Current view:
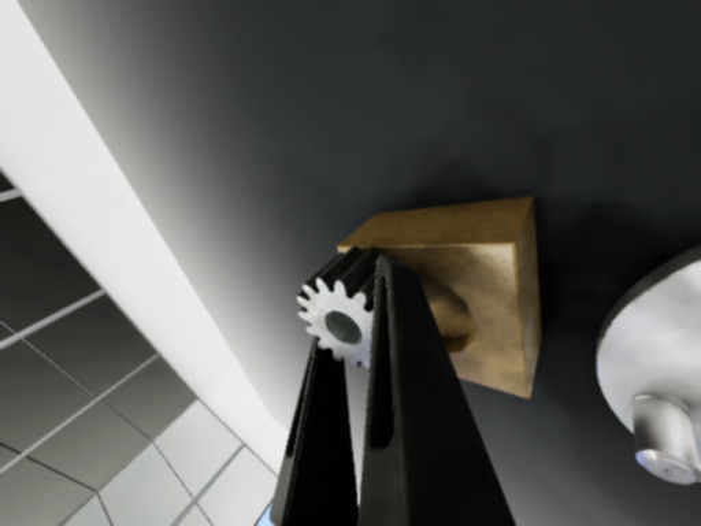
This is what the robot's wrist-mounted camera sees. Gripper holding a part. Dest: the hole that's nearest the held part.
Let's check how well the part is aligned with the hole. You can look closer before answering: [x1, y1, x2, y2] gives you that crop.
[220, 150, 530, 460]
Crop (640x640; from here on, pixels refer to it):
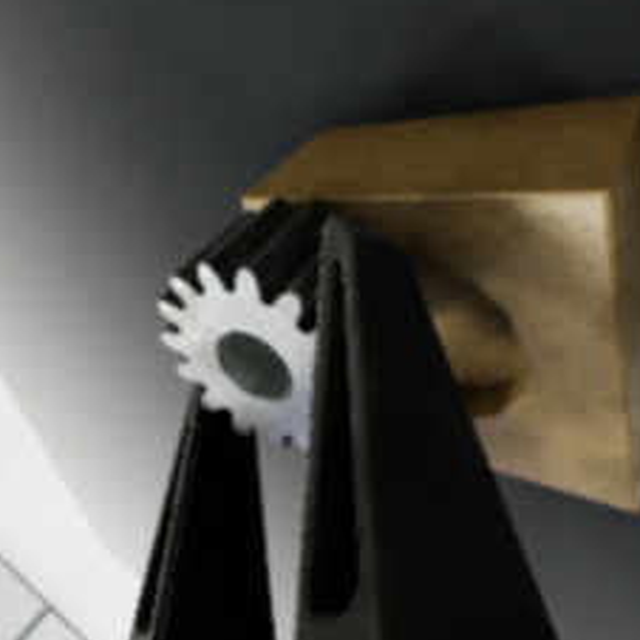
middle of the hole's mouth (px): (410,337)
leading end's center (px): (317,287)
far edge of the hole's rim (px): (368,382)
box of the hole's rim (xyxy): [317, 245, 526, 420]
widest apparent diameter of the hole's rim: 234 px
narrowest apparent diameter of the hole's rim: 143 px
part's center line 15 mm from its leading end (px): (281,332)
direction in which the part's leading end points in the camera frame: [0.51, -0.48, 0.72]
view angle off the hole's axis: 50°
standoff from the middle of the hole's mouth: 4.4 mm
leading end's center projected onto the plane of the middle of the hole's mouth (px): (328,275)
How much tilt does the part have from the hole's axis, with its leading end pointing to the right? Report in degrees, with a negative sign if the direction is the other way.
-2
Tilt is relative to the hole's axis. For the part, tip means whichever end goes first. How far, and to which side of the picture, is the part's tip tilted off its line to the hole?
2° to the left
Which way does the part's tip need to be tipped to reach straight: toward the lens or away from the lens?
Toward the lens, by 7°.
